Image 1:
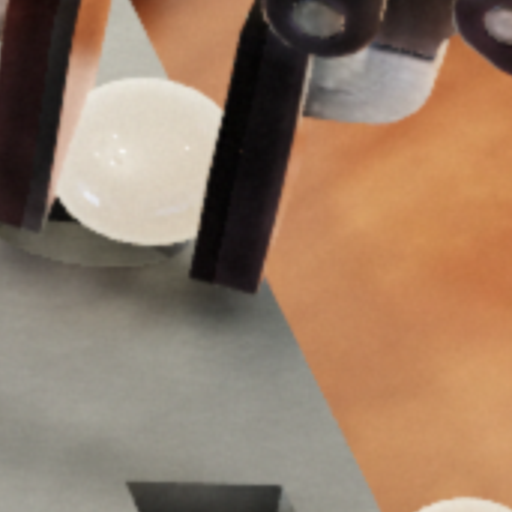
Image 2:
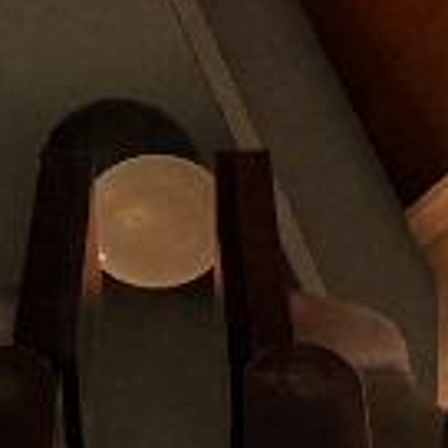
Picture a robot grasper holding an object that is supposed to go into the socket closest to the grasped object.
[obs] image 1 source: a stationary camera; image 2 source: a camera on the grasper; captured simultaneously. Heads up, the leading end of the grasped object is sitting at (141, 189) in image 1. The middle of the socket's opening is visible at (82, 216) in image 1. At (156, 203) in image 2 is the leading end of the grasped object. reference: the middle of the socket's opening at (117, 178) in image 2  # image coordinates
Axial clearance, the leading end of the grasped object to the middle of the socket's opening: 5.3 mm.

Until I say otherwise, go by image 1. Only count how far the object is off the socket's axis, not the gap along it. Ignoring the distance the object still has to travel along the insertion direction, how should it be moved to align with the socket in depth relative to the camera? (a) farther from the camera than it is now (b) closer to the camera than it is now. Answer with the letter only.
a

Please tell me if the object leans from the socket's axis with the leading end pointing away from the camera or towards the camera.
Away

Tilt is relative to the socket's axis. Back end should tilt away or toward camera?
away
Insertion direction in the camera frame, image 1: [-0.17, 0.90, 0.40]
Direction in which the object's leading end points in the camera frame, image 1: [-0.15, 0.70, 0.70]
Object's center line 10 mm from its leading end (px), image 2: (155, 251)
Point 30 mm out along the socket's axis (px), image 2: (90, 248)
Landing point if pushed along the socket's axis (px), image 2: (159, 192)
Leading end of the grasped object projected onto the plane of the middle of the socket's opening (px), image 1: (133, 236)

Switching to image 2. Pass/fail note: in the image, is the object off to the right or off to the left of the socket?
Off to the right

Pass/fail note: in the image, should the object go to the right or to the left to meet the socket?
To the left

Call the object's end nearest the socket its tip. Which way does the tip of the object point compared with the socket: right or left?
Left

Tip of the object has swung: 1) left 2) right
1
